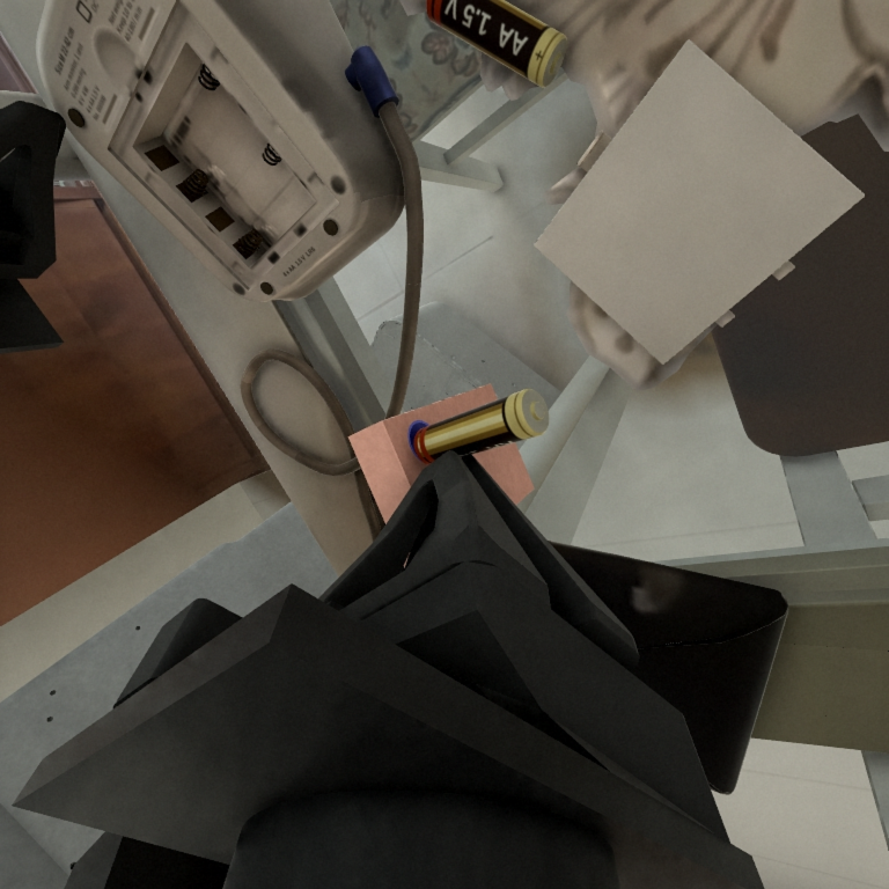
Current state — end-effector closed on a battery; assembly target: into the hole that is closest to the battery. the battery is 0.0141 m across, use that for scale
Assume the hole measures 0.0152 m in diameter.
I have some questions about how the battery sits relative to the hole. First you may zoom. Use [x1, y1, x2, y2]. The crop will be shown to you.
[380, 350, 570, 540]
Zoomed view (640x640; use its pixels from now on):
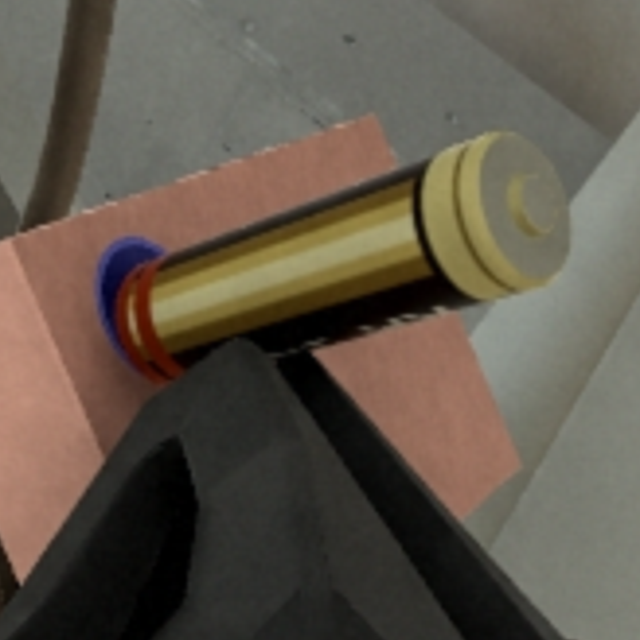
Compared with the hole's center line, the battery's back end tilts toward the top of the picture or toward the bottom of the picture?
Down
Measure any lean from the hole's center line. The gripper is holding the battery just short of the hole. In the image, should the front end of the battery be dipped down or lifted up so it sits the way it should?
down
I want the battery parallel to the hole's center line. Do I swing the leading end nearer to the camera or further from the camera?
Nearer
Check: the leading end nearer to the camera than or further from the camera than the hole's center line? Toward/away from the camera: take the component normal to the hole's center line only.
Nearer
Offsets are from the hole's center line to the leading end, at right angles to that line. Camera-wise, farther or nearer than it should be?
Nearer
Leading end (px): (161, 325)
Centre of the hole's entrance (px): (150, 308)
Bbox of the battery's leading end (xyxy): [110, 263, 209, 389]
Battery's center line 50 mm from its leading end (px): (538, 202)
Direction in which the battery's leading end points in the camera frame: [-0.67, 0.22, 0.71]
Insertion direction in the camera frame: [-0.75, 0.29, 0.60]
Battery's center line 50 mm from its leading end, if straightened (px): (567, 168)
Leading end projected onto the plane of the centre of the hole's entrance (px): (140, 333)
